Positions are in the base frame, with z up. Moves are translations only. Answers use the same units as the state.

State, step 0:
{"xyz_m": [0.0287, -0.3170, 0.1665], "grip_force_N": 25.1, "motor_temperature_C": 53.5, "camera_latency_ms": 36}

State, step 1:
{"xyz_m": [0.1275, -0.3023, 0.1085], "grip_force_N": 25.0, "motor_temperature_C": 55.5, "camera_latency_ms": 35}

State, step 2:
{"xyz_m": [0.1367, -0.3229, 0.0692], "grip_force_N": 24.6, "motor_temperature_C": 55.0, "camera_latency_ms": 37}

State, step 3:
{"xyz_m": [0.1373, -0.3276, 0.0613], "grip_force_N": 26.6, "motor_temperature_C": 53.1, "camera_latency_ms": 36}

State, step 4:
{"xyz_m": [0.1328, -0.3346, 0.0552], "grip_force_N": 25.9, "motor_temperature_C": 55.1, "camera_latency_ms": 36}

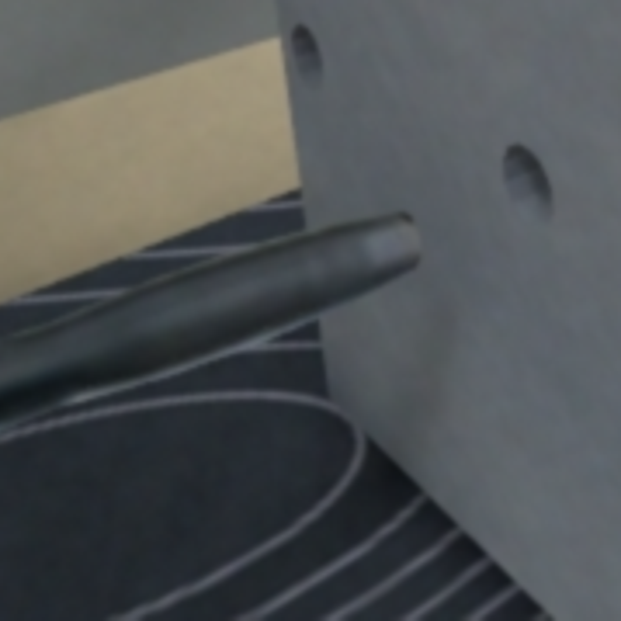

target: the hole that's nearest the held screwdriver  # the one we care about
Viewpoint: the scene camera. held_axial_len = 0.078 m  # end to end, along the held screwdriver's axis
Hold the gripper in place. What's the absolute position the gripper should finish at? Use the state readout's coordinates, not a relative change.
[0.1328, -0.3346, 0.0552]
